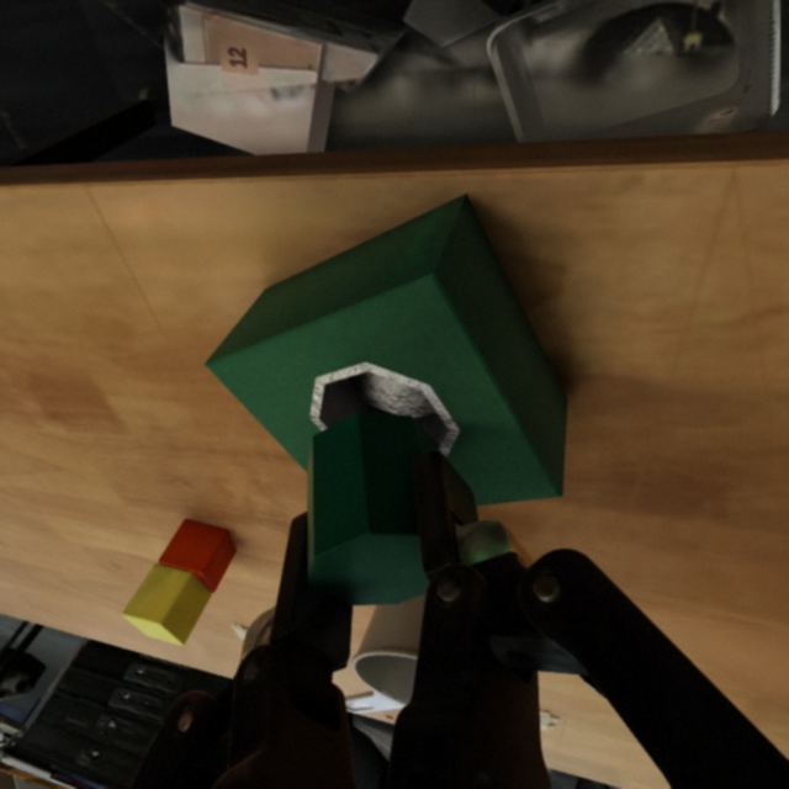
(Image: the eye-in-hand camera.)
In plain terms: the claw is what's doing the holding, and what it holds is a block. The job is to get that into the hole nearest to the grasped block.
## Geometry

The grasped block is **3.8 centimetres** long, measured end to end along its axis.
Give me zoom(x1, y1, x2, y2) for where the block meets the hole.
zoom(170, 270, 530, 630)
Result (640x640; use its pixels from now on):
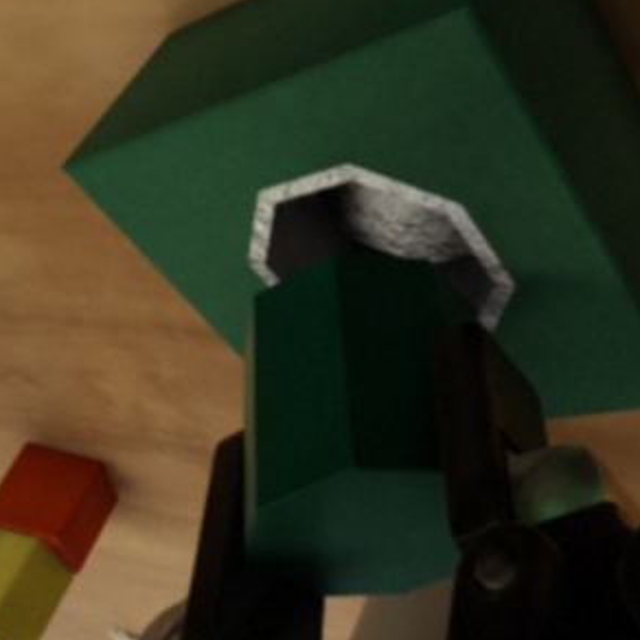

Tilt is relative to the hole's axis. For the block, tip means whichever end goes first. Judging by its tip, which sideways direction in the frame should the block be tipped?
Right

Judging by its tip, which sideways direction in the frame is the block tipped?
Left

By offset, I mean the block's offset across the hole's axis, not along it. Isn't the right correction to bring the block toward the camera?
Yes

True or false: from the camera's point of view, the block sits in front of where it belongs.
False
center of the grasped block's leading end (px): (358, 329)
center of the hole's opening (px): (375, 273)
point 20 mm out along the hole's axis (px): (339, 363)
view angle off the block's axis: 52°
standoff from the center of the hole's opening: 9.0 mm
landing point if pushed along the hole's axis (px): (373, 290)
